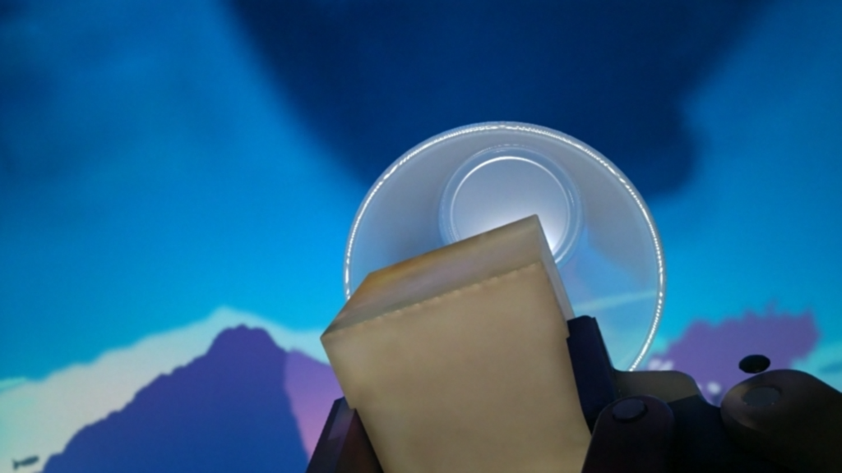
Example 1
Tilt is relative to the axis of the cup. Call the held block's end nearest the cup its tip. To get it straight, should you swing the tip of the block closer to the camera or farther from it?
farther
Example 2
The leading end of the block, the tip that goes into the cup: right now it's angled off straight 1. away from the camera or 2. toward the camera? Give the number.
2
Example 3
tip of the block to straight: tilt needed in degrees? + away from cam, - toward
+2°
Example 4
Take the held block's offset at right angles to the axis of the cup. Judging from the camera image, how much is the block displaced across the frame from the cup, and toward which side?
2.5 mm toward the left
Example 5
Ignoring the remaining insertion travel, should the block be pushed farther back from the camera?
No.
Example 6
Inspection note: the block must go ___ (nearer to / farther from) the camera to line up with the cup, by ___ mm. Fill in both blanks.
Nearer to, 11.8 mm
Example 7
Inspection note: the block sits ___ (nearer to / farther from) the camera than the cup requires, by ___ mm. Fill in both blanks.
Farther from, 11.8 mm
